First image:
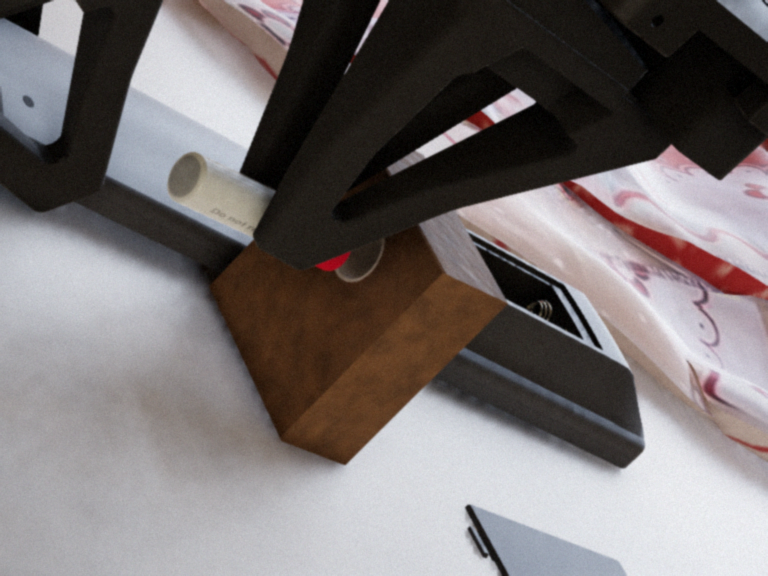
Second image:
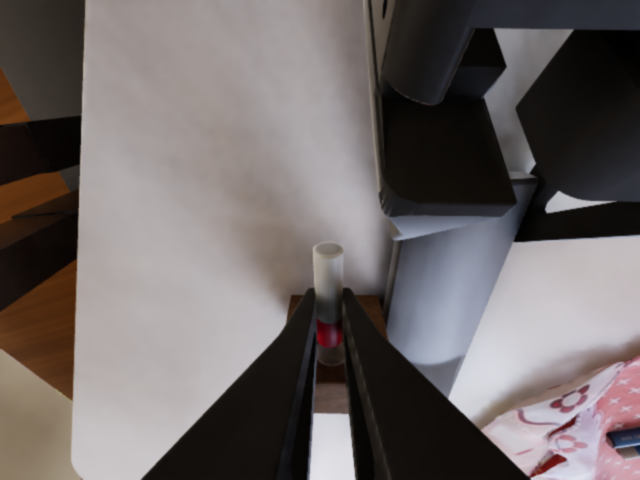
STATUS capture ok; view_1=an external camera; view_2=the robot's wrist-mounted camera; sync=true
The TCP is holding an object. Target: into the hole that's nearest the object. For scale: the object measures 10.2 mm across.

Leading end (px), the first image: [339, 249]
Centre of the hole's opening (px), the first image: [358, 249]
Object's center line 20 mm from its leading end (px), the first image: [271, 217]
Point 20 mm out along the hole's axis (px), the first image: [290, 217]
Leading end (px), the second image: [329, 340]
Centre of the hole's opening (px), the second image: [331, 351]
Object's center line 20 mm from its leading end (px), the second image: [329, 303]
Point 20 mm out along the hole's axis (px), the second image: [331, 315]
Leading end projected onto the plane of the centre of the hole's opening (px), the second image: [329, 348]
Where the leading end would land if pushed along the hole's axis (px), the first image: [354, 256]
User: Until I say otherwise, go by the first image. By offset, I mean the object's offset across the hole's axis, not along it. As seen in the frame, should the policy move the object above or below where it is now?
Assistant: Above
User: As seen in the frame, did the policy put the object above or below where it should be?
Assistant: Below
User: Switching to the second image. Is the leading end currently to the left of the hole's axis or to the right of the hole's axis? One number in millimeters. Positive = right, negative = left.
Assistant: -0.7
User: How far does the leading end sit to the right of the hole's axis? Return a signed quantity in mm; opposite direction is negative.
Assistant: -0.7
